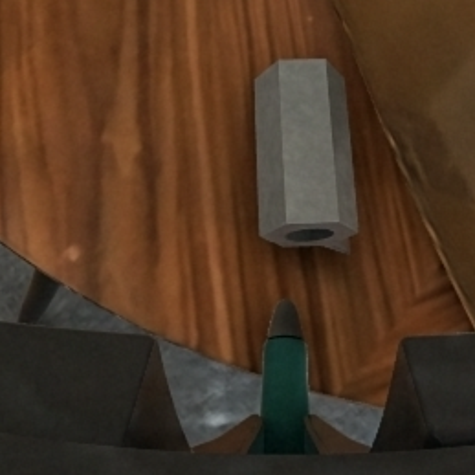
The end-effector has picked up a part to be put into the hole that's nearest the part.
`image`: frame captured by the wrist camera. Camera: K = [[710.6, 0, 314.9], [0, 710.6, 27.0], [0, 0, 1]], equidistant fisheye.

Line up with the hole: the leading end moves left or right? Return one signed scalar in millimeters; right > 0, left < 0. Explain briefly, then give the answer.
Leading end at (285, 301), hole at (309, 235)
Gap along the axis ≈ 15.4 mm
Pushed straight in, it lands at (282, 239)
Its miss has a component of 27.1 px left
Scale that way ≈ 4.14 px/mm
Offset = 27.1 / 4.14 = 6.5 mm
=> 6.5
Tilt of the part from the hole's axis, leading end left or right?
Right
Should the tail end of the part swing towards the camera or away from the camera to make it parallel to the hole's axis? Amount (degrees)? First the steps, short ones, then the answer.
If it were straight, the part would be seen about 80° from end-on
It's seen about 70° from end-on
Its tail end leans 80 - 70 = 10° towards the camera, so its leading end points away from the camera
=> Away, 10°
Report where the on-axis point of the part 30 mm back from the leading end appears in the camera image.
(284, 423)
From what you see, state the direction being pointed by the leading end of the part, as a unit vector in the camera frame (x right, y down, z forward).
[-0.01, -0.74, 0.68]
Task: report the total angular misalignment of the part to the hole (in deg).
11°
